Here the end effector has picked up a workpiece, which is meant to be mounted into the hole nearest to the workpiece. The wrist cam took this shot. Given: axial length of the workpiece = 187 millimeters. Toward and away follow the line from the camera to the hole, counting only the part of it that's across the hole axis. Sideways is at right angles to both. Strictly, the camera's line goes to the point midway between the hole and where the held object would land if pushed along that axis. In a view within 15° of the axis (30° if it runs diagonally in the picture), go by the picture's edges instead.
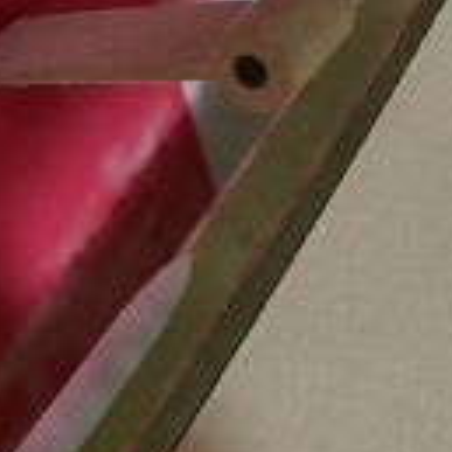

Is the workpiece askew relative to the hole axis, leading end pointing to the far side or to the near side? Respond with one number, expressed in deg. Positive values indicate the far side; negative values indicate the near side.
6
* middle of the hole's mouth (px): (250, 71)
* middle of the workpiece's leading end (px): (189, 256)
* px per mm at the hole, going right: 7.6
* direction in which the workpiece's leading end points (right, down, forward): [0.47, -0.53, 0.70]
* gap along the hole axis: 32.9 mm
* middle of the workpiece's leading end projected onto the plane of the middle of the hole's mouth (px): (317, 105)
